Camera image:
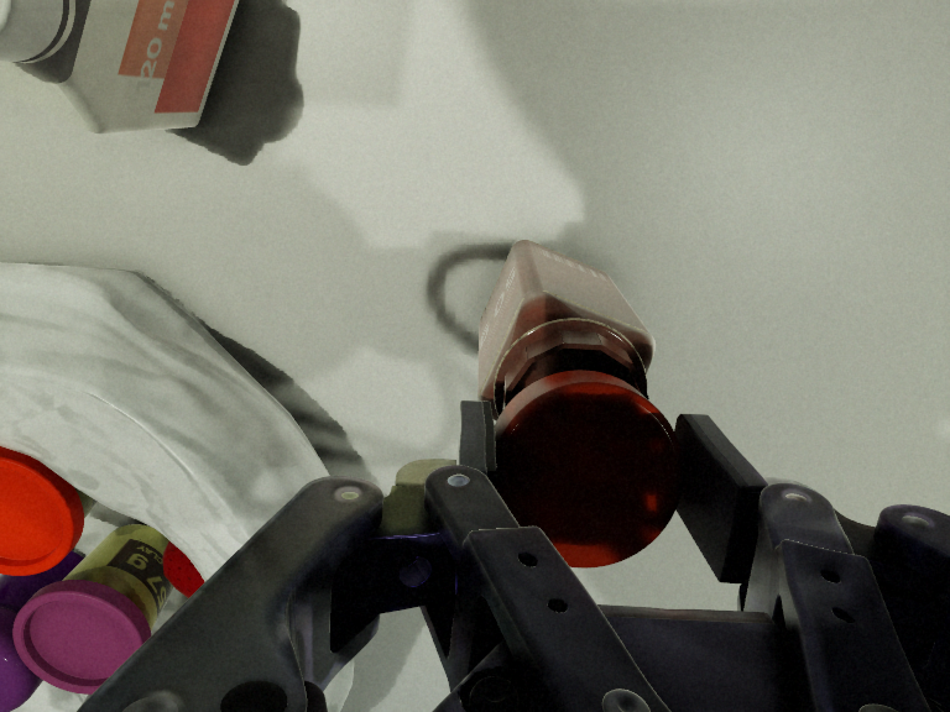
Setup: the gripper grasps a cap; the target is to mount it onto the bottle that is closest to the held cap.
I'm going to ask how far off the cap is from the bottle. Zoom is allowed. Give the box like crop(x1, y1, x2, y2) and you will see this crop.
crop(380, 250, 760, 630)
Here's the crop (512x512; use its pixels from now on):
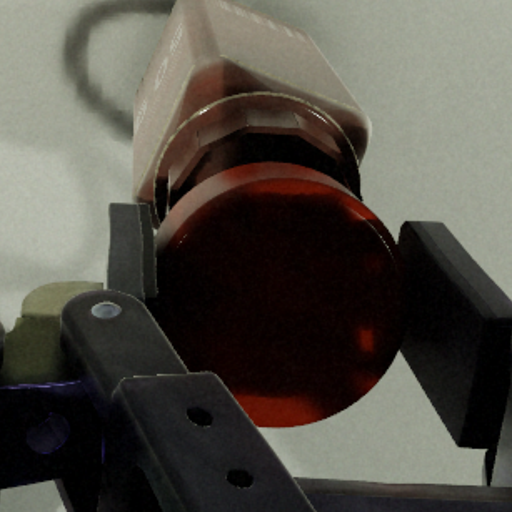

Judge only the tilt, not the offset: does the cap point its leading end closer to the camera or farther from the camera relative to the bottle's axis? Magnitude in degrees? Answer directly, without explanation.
farther, 11 degrees

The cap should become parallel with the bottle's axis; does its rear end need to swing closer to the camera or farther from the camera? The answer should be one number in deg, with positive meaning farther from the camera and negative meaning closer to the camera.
+11

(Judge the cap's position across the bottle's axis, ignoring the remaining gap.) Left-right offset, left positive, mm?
3 mm

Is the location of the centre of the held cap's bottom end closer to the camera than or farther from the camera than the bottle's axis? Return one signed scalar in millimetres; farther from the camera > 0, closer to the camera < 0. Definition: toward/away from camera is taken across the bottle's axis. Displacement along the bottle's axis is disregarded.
+5

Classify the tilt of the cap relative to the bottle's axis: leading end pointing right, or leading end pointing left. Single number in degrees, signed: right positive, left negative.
-5

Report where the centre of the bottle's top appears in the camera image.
(264,217)

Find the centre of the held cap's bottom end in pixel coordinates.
(266,281)

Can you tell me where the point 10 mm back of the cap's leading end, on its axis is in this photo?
(276,298)

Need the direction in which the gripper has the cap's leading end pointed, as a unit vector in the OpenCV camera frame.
[-0.02, -0.14, 0.99]

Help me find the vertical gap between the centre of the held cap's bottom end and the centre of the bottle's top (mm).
15 mm

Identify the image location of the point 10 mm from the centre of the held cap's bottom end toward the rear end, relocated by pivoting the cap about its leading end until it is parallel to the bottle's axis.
(274,310)

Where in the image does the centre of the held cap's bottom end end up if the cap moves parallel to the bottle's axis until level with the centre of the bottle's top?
(256,244)

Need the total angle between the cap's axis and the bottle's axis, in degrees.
12 degrees
